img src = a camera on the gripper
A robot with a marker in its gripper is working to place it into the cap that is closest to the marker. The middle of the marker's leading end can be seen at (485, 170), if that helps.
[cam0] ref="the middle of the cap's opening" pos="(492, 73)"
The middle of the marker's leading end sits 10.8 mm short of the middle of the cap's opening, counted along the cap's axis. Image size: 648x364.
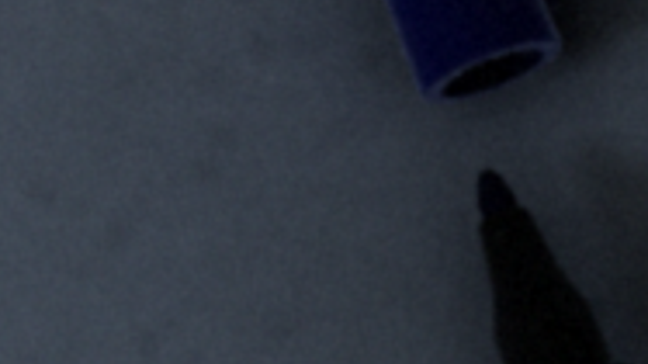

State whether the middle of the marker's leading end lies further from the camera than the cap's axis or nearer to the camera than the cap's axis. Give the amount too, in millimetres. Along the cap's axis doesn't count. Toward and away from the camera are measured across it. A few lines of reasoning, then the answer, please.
Leading end at (485, 170), cap at (492, 73)
Gap along the axis ≈ 10.8 mm
Pushed straight in, it lands at (451, 88)
Its miss has a component of 1.0 px nearer to the camera
Scale that way ≈ 2.04 px/mm
Offset = 1.0 / 2.04 = 0.5 mm
So: 0.5 mm nearer

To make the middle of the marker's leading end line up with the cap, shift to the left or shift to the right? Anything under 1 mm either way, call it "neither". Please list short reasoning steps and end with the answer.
Leading end at (485, 170), cap at (492, 73)
Gap along the axis ≈ 10.8 mm
Pushed straight in, it lands at (451, 88)
Its miss has a component of 43.5 px to the left
Scale that way ≈ 8.11 px/mm
Offset = 43.5 / 8.11 = 5.4 mm
So: right

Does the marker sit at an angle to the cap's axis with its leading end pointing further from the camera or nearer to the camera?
further

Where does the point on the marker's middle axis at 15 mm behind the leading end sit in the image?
(526, 278)

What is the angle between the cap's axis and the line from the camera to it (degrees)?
76

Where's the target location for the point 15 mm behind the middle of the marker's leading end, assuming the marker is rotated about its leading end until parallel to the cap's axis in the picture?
(531, 283)

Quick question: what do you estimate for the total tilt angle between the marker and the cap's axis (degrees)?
13
